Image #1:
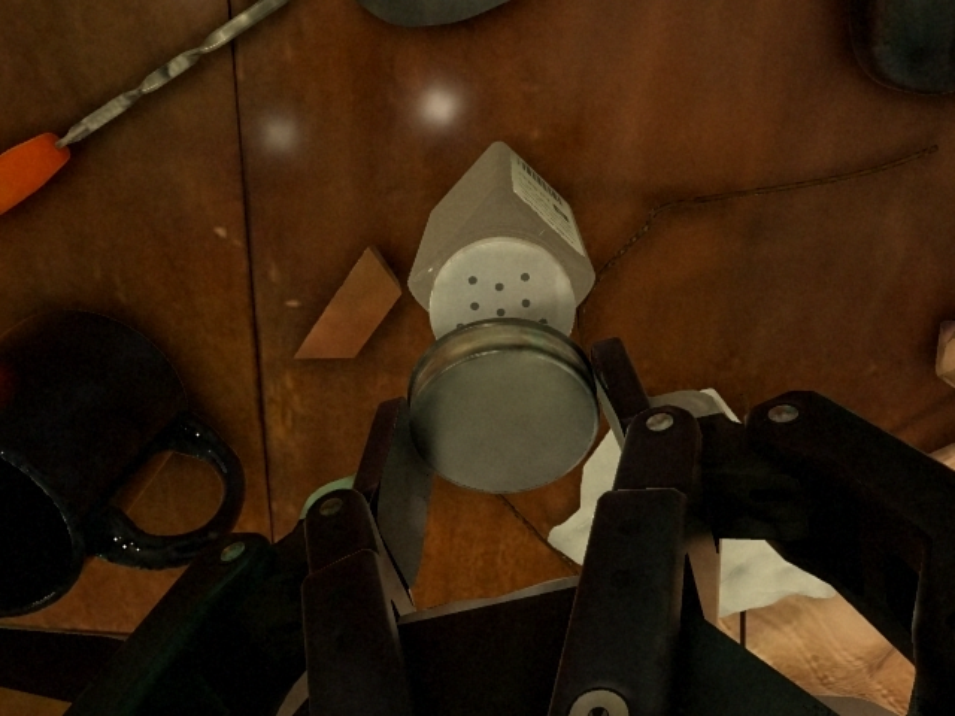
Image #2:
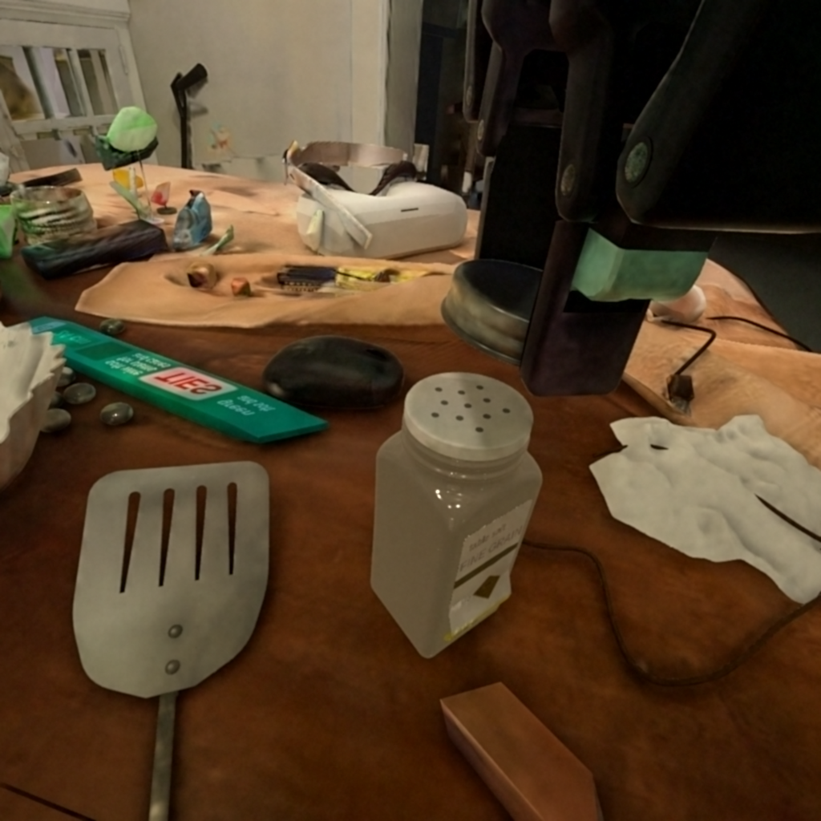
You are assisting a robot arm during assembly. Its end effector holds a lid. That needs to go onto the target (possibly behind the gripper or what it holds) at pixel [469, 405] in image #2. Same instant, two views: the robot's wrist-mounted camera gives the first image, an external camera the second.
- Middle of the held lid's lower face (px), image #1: (502, 396)
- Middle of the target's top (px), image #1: (502, 313)
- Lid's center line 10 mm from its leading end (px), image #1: (504, 424)
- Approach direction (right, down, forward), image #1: [0.02, -0.44, 0.90]
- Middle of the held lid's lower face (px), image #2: (520, 330)
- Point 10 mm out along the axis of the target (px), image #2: (474, 377)
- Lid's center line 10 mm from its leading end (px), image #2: (534, 295)
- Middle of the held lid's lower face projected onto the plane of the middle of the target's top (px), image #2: (501, 411)
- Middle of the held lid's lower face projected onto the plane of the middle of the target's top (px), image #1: (500, 347)
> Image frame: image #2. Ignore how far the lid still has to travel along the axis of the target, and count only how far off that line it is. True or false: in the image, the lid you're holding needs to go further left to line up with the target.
True
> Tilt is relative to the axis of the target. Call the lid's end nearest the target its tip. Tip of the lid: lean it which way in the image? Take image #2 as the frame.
Right
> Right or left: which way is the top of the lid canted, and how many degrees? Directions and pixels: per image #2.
Right, 9 degrees
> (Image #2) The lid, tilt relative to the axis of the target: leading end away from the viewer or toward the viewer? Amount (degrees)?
Toward, 3°
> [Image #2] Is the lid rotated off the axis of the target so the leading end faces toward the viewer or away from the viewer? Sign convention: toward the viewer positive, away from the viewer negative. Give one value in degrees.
3
